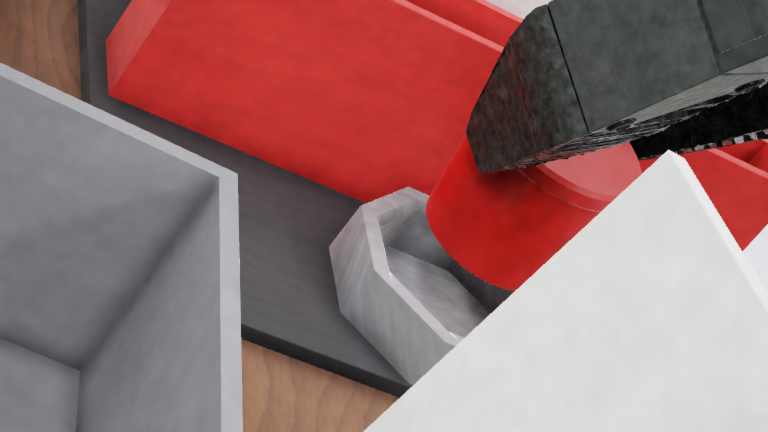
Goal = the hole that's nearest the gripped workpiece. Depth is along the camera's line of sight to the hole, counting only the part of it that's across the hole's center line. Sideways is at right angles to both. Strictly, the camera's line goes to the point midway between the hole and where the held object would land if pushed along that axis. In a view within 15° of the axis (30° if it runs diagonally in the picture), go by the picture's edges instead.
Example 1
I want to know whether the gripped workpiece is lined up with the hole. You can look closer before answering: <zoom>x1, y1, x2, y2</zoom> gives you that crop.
<zoom>250, 70, 610, 430</zoom>
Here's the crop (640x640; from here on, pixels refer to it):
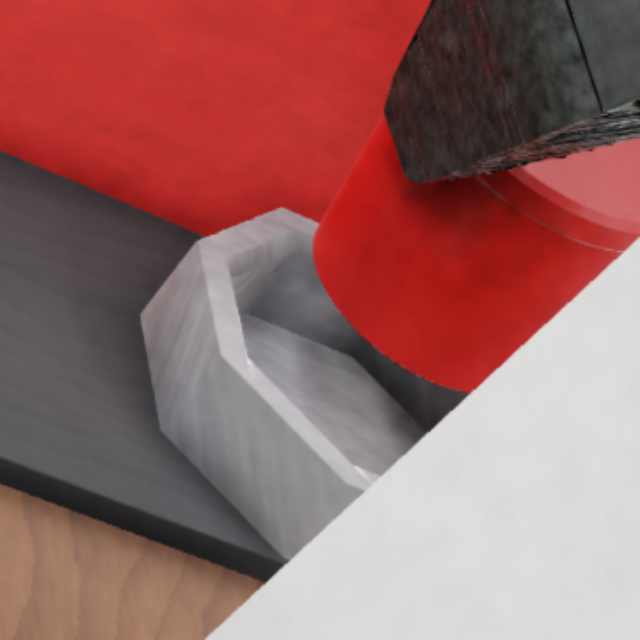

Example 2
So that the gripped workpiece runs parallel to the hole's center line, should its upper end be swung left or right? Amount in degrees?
Right, 1°

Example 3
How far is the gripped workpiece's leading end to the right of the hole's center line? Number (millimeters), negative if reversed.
-1.8

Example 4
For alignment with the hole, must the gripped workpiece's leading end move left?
No

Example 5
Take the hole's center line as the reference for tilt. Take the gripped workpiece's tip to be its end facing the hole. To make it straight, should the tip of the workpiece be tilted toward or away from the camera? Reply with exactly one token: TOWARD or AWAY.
TOWARD

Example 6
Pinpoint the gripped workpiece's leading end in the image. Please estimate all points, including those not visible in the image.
[419, 301]

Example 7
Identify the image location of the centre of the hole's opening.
[383, 367]

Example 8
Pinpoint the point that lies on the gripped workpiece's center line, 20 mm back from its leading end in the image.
[504, 191]

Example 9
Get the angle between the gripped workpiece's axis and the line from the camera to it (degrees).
60°

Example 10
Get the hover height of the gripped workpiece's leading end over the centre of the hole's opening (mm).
10.3 mm

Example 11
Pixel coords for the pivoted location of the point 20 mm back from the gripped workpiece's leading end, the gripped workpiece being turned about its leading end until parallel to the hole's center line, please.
[509, 191]

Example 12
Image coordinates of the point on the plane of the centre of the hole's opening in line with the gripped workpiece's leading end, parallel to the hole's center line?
[374, 356]

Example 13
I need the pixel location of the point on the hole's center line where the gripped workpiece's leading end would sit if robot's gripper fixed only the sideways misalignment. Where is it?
[428, 312]

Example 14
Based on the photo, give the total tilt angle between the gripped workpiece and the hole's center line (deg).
3°
